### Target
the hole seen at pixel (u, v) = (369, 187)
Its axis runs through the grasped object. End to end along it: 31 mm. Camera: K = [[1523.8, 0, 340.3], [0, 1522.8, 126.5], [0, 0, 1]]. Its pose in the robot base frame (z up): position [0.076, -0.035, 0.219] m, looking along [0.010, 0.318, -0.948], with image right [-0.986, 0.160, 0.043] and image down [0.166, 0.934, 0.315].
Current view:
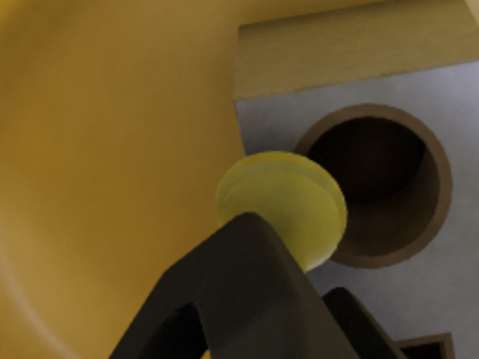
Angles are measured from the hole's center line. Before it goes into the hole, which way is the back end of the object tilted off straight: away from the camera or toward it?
The back end is tilted 18.6° away from the camera.
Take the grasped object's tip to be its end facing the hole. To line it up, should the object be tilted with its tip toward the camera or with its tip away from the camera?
Tilt it 18.6° with its tip away from the camera.
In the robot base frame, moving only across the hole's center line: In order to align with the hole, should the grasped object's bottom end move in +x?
no
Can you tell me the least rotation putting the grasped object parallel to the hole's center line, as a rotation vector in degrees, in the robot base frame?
[18, -9, 0]
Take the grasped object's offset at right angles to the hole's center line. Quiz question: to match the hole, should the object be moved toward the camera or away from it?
Away from it
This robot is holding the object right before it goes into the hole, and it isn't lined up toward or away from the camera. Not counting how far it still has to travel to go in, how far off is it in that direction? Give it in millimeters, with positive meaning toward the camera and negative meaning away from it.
+1.8 mm
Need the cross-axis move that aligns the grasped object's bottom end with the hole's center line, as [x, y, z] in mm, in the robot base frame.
[-10.8, 2.7, 0.0]
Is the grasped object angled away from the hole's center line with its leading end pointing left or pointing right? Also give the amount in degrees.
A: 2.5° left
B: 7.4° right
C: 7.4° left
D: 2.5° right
B
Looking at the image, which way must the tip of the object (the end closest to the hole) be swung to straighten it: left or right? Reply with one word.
left
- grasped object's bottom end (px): (281,204)
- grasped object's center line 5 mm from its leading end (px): (277,231)
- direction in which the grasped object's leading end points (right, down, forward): [0.06, -0.61, 0.79]
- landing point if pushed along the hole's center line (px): (281,182)
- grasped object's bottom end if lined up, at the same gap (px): (373,210)
